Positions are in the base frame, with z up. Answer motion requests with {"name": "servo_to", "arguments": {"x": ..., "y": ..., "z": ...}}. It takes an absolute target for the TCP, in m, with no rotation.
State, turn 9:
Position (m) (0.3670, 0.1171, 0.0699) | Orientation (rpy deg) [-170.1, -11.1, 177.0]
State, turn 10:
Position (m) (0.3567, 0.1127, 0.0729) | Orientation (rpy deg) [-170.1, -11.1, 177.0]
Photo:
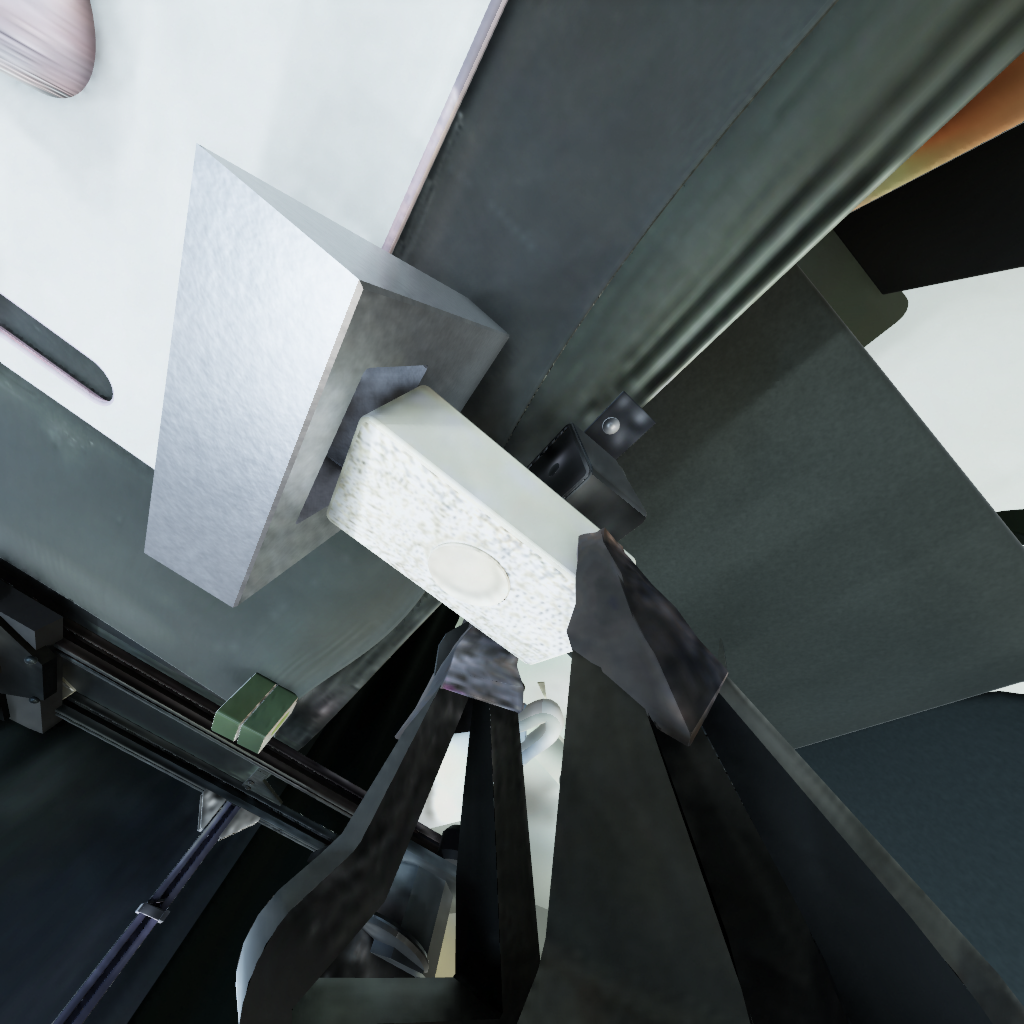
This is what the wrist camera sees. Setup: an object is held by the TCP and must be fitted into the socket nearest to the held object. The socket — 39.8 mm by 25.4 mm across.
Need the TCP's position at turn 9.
(0.3670, 0.1171, 0.0699)
